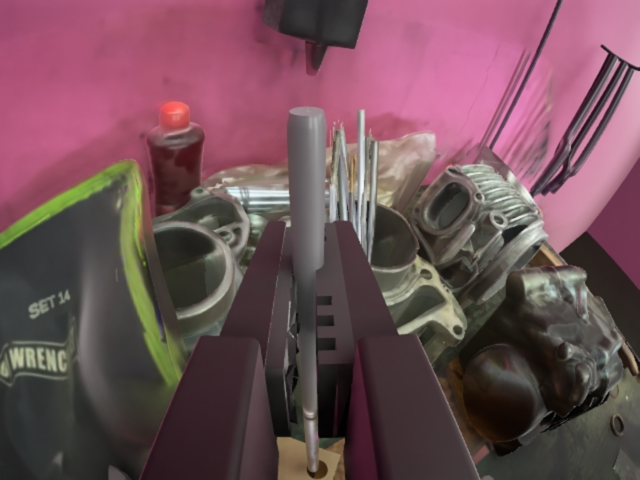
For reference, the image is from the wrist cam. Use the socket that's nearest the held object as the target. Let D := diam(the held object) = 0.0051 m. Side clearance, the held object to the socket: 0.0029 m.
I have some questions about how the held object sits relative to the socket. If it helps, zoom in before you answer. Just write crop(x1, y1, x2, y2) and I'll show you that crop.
crop(270, 380, 370, 480)
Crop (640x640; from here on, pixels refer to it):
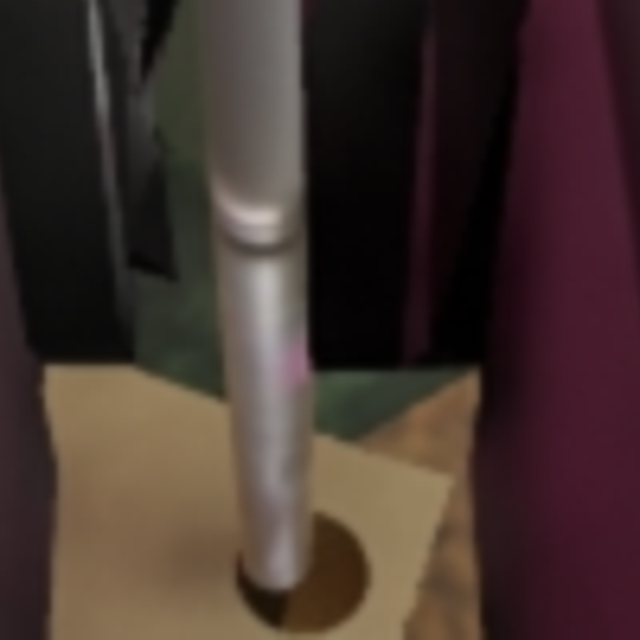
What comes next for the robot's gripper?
Tilt the held object's rear end 12° to the right and 7° toward the bottom of the picture, pivoting on its leading end. Shift the held object 3.8 mm to the right. Then guide it straight in.
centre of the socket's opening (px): (303, 572)
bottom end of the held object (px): (276, 563)
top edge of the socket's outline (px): (303, 509)
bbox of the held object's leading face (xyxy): [243, 534, 309, 593]
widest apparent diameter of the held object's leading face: 66 px
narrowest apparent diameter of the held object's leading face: 59 px
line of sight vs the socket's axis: 13°
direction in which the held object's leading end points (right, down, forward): [-0.01, 0.79, 0.62]
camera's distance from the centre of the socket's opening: 18.6 cm
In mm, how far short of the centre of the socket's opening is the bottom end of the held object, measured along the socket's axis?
Can't tell exactly from nearly end-on: roughly 4 to 23 mm. A look from the side would settle it.
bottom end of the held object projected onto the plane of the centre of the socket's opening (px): (256, 572)
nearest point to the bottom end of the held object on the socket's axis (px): (324, 564)
